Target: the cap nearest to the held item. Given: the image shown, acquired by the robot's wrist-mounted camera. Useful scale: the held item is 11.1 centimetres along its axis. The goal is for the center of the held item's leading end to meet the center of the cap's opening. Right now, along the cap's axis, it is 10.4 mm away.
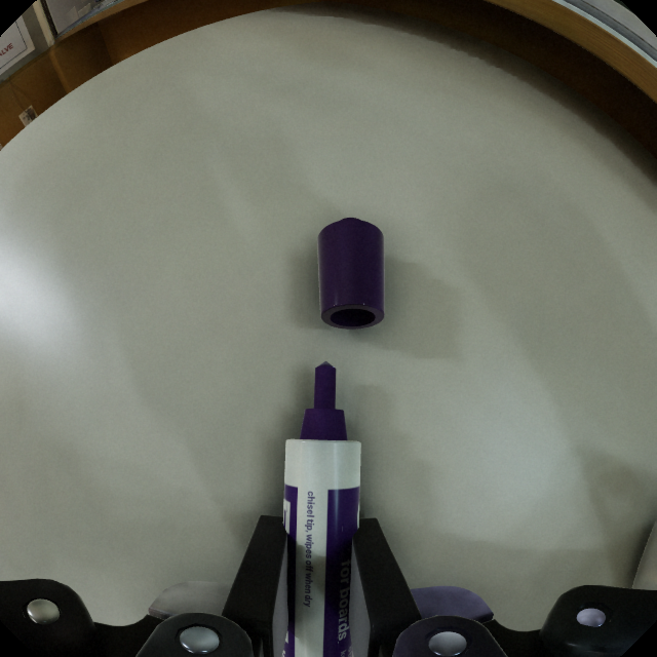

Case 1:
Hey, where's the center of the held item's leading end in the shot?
(325, 360)
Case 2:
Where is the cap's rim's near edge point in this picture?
(353, 308)
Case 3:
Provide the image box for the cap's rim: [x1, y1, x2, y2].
[330, 308, 375, 326]
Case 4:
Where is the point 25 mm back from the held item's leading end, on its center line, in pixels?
(322, 466)
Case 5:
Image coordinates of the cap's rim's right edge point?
(375, 318)
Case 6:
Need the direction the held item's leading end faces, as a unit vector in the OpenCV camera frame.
[0.03, -0.92, 0.38]
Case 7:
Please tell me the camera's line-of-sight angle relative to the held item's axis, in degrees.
74
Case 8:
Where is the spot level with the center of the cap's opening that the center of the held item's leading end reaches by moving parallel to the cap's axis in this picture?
(326, 320)
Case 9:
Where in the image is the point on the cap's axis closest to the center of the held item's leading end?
(353, 359)
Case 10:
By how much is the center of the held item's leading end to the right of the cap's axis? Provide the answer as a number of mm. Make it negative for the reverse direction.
-7
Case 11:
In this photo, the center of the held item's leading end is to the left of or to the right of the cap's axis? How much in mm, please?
7 mm left
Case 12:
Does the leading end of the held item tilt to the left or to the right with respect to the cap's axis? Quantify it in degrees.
1 degree right
